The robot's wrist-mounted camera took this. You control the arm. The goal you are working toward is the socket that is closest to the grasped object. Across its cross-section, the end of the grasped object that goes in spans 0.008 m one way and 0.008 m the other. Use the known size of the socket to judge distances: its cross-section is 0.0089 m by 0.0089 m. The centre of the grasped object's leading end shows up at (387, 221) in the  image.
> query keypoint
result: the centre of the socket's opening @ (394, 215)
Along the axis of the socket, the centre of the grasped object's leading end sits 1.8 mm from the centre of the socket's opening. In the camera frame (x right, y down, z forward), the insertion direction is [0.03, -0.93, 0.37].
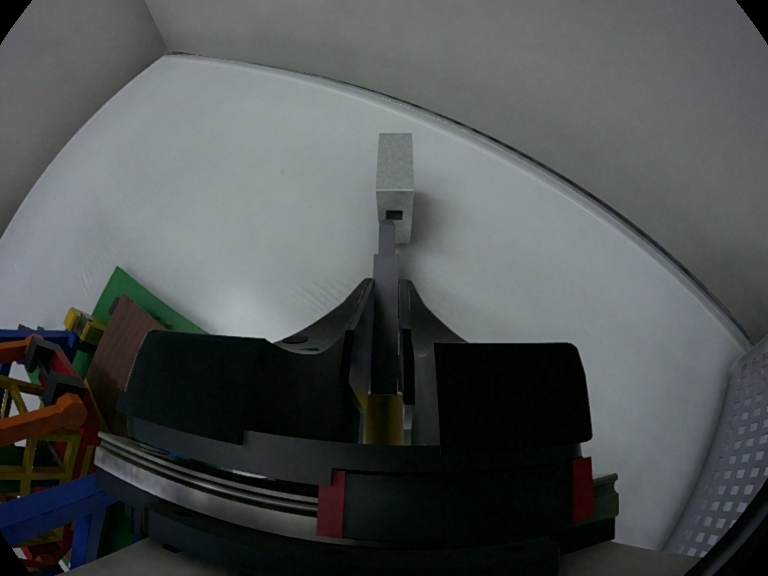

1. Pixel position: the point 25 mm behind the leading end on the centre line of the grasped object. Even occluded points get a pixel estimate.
(386, 267)

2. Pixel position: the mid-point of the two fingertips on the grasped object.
(385, 272)

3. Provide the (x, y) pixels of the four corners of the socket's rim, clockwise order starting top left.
(385, 210), (403, 210), (402, 220), (385, 220)

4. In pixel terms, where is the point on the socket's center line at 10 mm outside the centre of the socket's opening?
(393, 231)

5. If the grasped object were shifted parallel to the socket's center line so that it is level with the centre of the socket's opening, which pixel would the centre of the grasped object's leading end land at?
(387, 218)

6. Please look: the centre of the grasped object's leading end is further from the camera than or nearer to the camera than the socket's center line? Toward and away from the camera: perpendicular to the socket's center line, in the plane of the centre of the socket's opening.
further

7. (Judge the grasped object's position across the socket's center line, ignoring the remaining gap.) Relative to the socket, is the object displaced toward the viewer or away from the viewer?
Away from the viewer

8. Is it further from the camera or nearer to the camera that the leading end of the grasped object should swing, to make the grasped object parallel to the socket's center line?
further

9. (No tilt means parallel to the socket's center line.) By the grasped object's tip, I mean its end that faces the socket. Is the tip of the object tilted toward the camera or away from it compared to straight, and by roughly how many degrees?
Toward the camera, 8°

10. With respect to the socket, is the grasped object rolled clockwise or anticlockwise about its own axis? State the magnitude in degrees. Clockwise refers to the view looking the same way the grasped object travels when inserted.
1° anticlockwise

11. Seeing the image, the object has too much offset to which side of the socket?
The left

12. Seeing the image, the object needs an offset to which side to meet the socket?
The right

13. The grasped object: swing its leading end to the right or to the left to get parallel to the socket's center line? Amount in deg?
1° right

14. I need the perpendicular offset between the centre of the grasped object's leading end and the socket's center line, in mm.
5
